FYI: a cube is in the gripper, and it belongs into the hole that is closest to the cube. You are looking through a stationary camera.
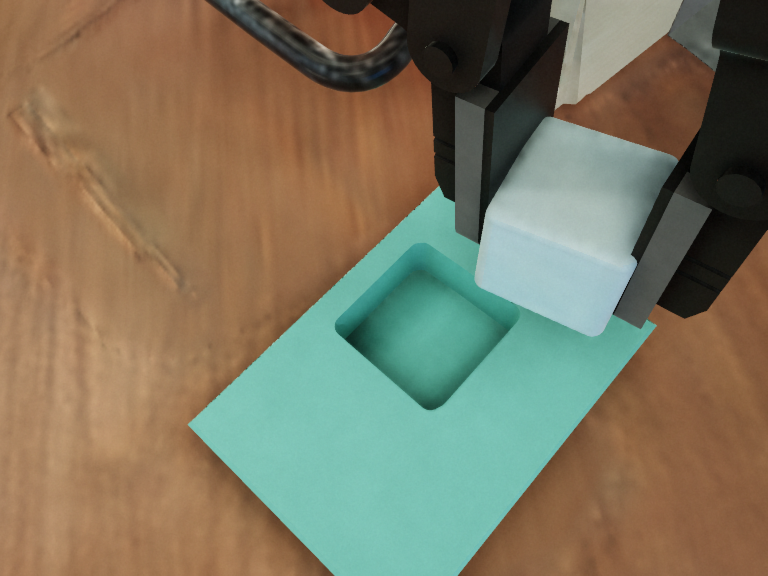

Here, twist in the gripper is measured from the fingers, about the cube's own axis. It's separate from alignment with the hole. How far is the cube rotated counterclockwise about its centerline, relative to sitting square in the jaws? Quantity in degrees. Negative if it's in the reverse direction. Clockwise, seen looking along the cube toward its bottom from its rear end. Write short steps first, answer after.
Across its bottom, its midline runs from (499, 235) to (624, 286)
Square in the fingers, that would run from (502, 230) to (622, 291)
So it's rolled about 6° counterclockwise
Answer: 6
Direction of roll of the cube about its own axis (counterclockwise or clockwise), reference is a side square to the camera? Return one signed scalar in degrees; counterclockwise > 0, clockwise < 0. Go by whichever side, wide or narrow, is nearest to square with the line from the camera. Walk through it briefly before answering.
Across its bottom, its midline runs from (499, 235) to (624, 286)
Square to the camera, that would run from (495, 244) to (628, 276)
So it's rolled about 11° clockwise
Answer: -11
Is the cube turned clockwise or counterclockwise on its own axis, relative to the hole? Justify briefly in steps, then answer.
Across its bottom, its midline runs from (499, 235) to (624, 286)
Matched to the hole, that would run from (507, 225) to (618, 296)
So it's rolled about 12° counterclockwise
Answer: counterclockwise
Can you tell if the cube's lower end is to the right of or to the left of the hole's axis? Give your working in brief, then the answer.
Bottom at (560, 260), hole at (427, 320)
Gap along the axis ≈ 23.9 mm
Pushed straight in, it lands at (537, 313)
Its miss has a component of 105.0 px right
Scale that way ≈ 4.59 px/mm
Offset = 105.0 / 4.59 = 22.9 mm
Answer: right
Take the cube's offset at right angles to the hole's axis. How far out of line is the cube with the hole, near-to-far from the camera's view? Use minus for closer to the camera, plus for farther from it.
+8.4 mm
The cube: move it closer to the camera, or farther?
Closer
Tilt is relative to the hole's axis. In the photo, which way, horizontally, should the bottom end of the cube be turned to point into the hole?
Left
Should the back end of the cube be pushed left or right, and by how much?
Right, 4°
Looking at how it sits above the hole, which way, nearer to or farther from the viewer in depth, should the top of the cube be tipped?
Toward the viewer
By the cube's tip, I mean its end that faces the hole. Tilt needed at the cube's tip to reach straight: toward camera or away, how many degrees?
Away, 3°
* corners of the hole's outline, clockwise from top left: (328, 326), (422, 235), (525, 313), (432, 416)
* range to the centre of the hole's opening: 14.8 cm
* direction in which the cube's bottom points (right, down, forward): [0.08, 0.51, 0.86]
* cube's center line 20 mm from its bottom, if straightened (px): (586, 199)
